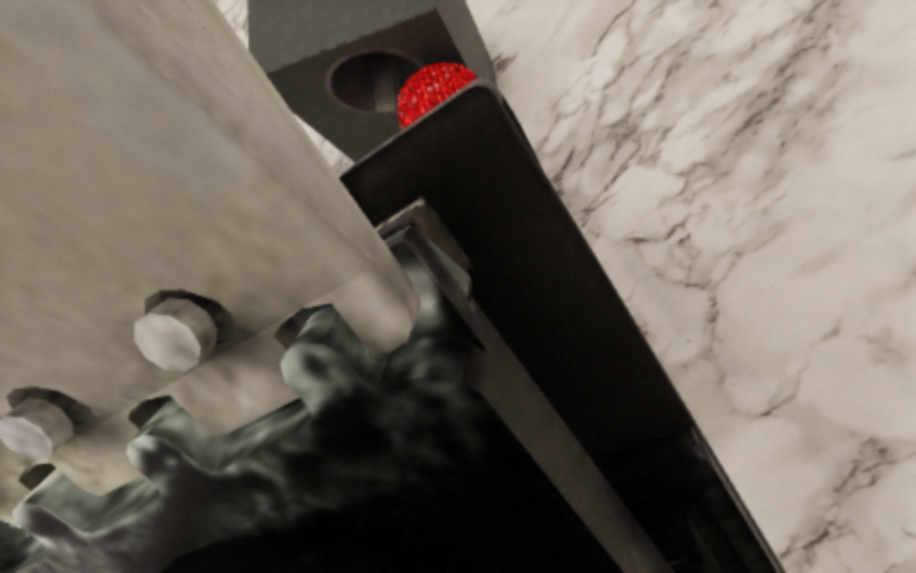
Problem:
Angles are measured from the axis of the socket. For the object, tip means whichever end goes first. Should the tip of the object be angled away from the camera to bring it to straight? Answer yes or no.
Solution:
no
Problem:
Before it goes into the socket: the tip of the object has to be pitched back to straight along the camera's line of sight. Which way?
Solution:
Toward the lens
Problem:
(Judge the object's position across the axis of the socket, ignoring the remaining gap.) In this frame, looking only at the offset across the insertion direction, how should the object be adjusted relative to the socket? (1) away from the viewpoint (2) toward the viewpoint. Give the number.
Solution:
1
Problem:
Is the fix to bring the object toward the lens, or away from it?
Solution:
Away from the lens, 2 mm.
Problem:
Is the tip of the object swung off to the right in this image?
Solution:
No.
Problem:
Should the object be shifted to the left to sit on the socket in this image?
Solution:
Yes
